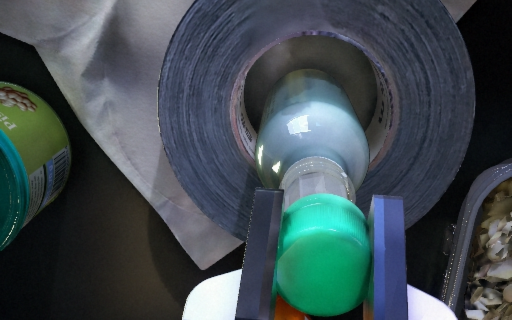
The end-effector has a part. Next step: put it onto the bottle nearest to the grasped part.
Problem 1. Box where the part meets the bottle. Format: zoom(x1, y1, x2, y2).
zoom(220, 130, 400, 310)
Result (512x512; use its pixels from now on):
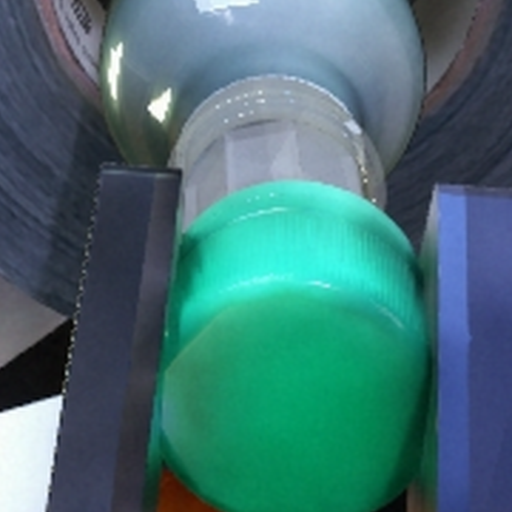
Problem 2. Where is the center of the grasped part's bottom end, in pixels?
[293, 298]
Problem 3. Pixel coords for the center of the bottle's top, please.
[281, 263]
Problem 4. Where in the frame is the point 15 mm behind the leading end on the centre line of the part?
[292, 378]
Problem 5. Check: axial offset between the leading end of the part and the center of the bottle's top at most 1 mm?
no
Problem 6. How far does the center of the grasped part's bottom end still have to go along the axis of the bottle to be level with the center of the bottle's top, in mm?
13.3 mm
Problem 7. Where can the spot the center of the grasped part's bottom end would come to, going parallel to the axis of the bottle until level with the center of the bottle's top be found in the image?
[287, 244]
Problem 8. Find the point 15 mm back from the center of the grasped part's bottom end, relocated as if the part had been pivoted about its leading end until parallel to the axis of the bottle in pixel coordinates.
[302, 370]
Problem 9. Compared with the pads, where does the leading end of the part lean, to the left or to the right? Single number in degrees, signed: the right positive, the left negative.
-0.4
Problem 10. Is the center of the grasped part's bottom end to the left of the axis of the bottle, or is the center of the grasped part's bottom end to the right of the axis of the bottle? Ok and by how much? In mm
0.8 mm right
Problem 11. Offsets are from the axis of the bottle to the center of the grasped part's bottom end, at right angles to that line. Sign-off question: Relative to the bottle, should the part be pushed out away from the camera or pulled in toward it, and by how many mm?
Out away from the camera, 2.0 mm
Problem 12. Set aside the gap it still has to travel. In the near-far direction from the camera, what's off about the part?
It's too near the camera.
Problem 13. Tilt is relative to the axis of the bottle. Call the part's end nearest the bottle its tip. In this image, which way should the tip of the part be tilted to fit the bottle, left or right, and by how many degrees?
Left, 3.6 degrees
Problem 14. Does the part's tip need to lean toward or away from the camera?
It needs to lean away from the camera.
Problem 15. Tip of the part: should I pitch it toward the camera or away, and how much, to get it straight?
Away, 2.6°
